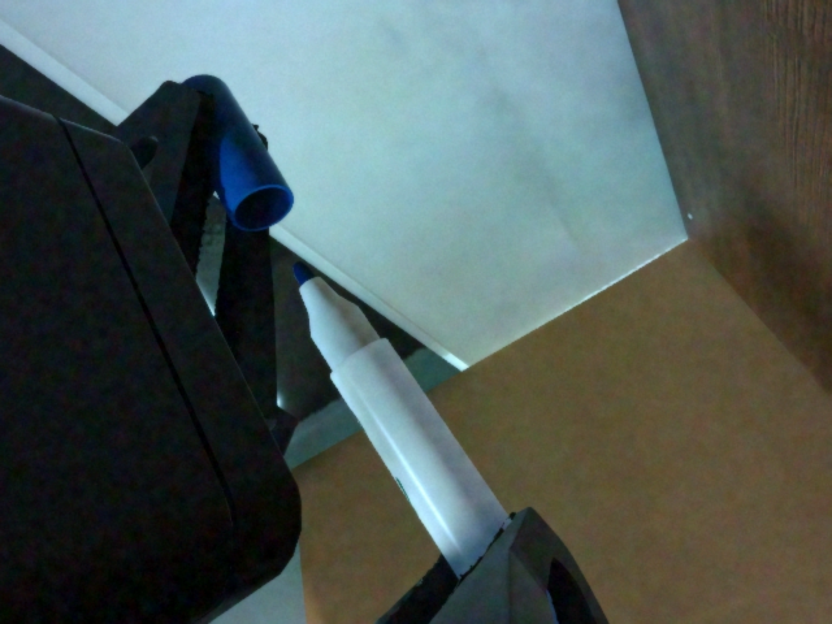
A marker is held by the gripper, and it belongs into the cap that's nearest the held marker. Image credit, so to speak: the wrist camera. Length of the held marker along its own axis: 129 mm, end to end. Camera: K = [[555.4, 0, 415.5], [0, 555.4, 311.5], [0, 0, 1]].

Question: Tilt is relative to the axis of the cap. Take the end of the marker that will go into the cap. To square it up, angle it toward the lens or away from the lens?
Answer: Away from the lens

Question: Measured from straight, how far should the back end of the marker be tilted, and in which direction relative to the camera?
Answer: 8°, toward the camera

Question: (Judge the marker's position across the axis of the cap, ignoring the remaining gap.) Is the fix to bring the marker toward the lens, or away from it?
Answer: Toward the lens, 8.3 mm.

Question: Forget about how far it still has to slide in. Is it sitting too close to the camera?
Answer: No

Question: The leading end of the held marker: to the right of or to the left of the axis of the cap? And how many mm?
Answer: Right, 0.5 mm

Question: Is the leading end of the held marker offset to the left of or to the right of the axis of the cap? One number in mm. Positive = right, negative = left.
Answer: 0.5

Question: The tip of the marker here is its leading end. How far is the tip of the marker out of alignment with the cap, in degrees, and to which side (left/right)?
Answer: 4 degrees, left

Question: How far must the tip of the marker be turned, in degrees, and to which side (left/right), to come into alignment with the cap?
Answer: 4 degrees, right

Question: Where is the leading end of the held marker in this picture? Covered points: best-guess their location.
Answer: [295, 262]

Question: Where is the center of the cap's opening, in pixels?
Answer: [263, 208]

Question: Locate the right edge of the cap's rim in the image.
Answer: [289, 195]

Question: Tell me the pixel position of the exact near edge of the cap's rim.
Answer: [253, 192]

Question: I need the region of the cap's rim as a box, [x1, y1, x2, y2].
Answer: [234, 187, 290, 228]

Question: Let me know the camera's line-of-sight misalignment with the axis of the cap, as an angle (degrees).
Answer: 54°

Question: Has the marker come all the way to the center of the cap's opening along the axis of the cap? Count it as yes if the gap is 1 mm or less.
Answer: No

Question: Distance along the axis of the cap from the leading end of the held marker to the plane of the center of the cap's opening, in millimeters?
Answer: 11.5 mm

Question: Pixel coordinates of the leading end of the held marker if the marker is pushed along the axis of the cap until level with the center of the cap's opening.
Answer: [275, 226]

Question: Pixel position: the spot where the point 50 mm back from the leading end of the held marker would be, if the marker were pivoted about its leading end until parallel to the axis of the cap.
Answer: [399, 448]

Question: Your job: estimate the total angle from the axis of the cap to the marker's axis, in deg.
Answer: 9°
